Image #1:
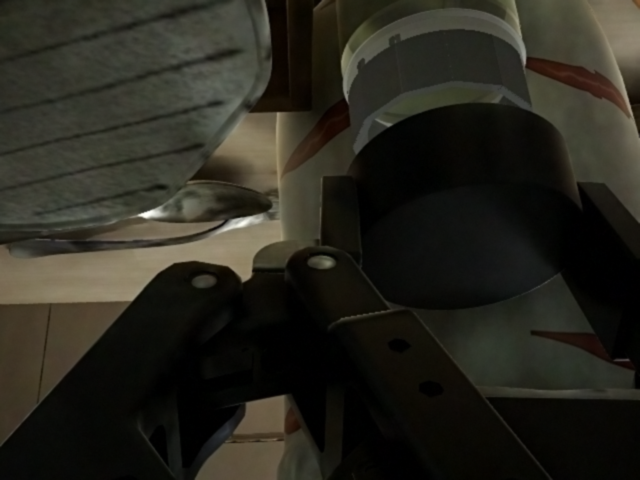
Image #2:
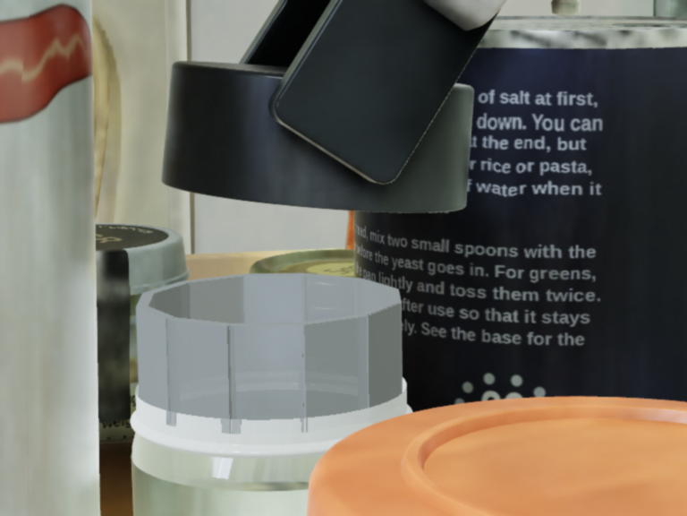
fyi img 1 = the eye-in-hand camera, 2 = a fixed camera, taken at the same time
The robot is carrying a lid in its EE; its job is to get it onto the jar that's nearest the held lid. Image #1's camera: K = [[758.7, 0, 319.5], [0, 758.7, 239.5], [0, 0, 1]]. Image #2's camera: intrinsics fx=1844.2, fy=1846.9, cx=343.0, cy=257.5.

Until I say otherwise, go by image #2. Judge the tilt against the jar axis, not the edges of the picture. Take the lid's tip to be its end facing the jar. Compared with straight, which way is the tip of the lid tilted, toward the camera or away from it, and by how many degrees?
Toward the camera, 2°
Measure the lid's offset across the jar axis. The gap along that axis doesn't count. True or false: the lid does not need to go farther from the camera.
True
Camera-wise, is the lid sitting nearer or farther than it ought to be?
farther
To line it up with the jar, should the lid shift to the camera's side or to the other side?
the camera's side
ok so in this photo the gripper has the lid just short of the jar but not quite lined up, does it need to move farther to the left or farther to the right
farther to the left
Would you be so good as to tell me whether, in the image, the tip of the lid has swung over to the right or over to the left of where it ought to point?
It has swung 5° over to the left.
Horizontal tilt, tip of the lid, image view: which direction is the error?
Left
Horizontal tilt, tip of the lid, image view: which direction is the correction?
Right
